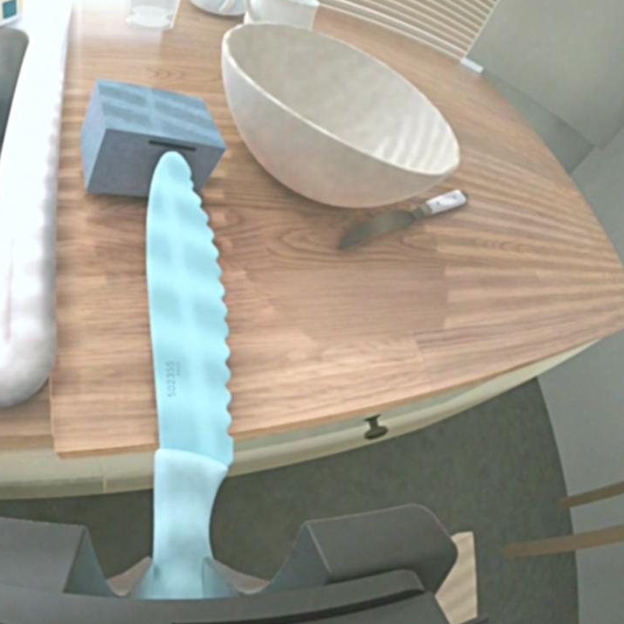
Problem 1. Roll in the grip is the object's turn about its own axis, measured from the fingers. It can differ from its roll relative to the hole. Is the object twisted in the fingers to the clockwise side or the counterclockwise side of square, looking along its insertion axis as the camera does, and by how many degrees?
the clockwise side, 22 degrees
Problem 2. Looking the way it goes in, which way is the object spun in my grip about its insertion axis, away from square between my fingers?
Clockwise
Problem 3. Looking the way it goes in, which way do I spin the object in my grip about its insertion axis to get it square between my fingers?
Counterclockwise
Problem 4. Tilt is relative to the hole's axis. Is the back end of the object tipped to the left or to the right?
left
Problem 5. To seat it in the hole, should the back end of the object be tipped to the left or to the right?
right
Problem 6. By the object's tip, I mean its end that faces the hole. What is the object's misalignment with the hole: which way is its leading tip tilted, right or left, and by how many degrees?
Right, 12 degrees
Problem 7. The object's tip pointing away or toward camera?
toward
